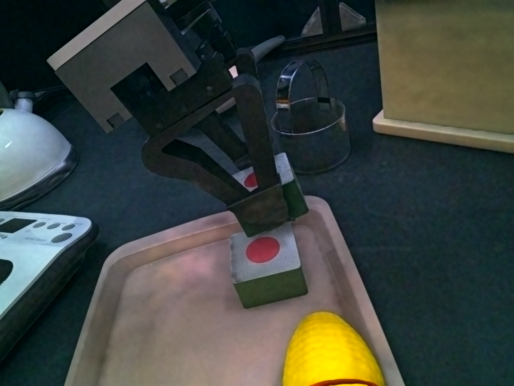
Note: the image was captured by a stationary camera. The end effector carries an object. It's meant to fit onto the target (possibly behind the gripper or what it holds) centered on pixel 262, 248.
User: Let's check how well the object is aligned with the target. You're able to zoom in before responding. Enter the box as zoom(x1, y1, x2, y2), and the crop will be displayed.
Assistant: zoom(120, 110, 320, 310)
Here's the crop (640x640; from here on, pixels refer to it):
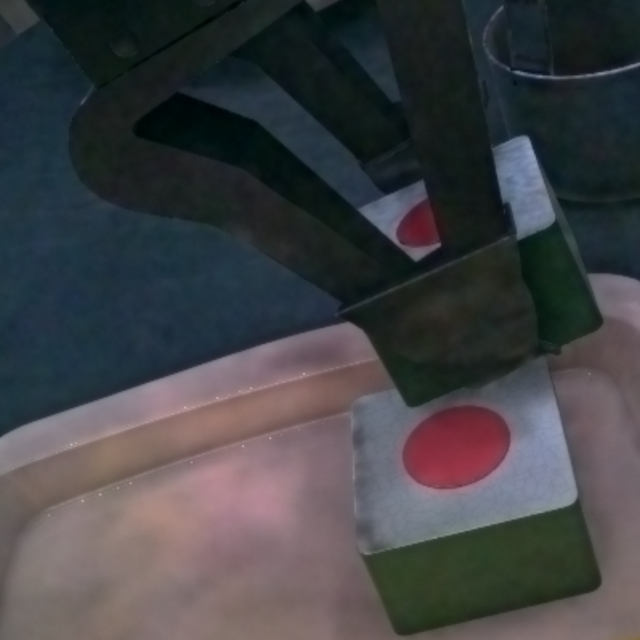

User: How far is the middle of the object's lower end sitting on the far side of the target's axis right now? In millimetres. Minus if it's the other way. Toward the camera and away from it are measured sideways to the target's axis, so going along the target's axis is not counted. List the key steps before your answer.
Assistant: Leading end at [494, 316], target at [455, 444]
Gap along the axis ≈ 6.0 mm
Pushed straight on, it lands at [502, 341]
Its miss has a component of 83.1 px away from the camera
Scale that way ≈ 3.85 px/mm
Offset = 83.1 / 3.85 = 21.6 mm
Answer: 21.6

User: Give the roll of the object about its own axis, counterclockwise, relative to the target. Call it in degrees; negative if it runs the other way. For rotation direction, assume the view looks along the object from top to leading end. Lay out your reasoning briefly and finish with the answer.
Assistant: Across its leading end, its midline runs from [403, 355] to [588, 276]
Matched to the target, that would run from [403, 353] to [588, 278]
So it's rolled about 2° counterclockwise
Answer: 2

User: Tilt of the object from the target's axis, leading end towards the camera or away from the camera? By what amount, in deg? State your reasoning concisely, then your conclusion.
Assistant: Leading end at [494, 316]
10 mm back along its center line: [472, 271]
If it were straight, that would be at [481, 272]
The difference has a component of 5.2 px away from the camera
At about 3.43 px/mm, that's 5.2 / 3.43 = 1.5 mm
Its top leans asin(1.5 / 10) = 9° that way, so its leading end points towards the camera
Answer: Towards, 9°

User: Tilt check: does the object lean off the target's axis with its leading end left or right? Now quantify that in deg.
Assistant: Right, 9°

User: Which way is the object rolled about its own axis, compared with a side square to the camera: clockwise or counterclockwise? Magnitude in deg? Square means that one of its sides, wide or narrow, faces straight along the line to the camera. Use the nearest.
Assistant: Clockwise, 8°
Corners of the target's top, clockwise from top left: [348, 396], [545, 346], [580, 500], [353, 555]
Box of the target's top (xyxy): [348, 346, 580, 555]
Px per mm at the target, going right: 6.0
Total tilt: 12°
